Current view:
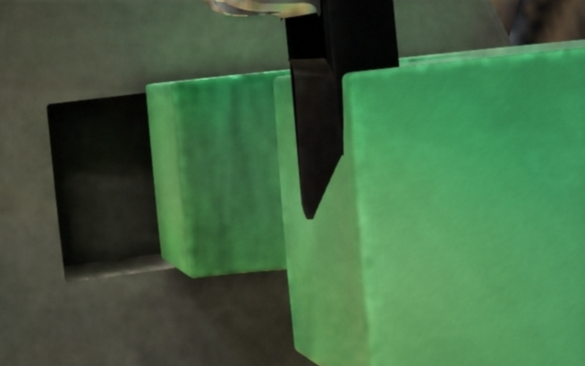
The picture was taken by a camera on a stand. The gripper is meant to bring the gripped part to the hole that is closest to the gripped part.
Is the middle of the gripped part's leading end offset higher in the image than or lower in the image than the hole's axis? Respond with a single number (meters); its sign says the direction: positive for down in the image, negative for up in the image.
-0.0040
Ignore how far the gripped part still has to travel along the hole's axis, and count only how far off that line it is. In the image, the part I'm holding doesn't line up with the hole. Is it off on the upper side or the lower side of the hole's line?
upper
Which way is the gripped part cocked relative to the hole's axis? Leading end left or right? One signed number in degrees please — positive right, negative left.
0
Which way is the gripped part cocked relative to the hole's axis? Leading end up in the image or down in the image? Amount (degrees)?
1° down
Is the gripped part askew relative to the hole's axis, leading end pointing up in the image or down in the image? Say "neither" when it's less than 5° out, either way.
neither
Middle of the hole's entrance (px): (231, 171)
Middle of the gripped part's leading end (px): (322, 152)
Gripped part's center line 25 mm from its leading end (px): (355, 157)
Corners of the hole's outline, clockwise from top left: (44, 102), (391, 64), (407, 236), (65, 282)
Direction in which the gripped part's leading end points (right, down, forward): [-0.21, -0.08, 0.97]
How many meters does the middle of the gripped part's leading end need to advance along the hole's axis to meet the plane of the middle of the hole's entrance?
Hard to tell from nearly end-on: probably 0.0000 to 0.0290 m. A side view would settle it.
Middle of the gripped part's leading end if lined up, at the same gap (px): (232, 172)
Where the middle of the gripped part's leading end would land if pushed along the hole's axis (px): (320, 152)
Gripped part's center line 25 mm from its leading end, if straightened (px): (356, 158)
